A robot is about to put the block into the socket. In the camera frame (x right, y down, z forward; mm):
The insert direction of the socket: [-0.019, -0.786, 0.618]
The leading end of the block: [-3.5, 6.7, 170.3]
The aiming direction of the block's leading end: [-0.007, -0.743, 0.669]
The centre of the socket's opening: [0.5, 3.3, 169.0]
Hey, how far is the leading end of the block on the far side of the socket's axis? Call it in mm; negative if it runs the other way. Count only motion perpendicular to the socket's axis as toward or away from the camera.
3.1
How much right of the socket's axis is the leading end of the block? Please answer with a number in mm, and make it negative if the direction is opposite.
-4.1
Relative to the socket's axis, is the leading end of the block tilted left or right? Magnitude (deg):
right, 1 degree
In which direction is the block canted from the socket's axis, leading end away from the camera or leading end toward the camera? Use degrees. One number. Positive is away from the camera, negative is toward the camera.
4
